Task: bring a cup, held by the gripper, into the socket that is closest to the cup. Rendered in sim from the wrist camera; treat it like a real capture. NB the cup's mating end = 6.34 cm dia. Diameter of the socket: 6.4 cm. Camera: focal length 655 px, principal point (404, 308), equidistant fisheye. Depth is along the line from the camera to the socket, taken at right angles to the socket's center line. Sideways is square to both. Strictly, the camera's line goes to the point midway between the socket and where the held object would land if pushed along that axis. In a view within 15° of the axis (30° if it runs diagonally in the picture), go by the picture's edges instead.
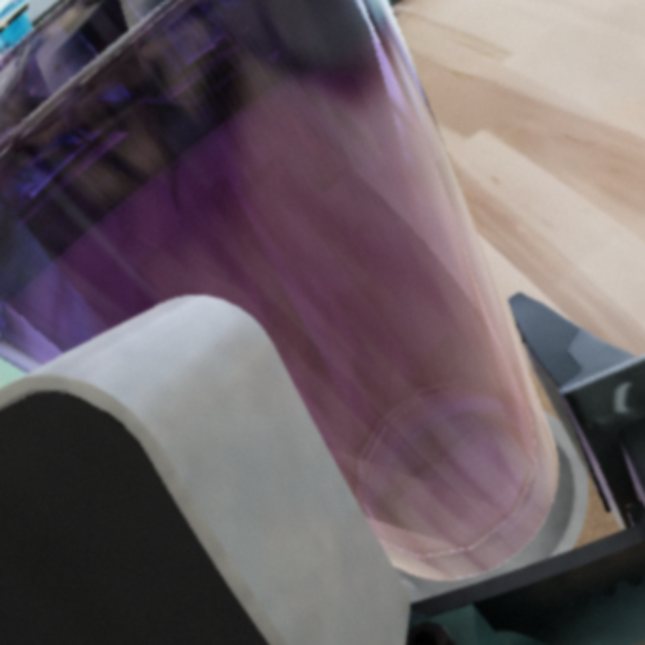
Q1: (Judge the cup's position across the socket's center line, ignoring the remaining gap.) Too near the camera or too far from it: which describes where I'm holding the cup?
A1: Too far from it.
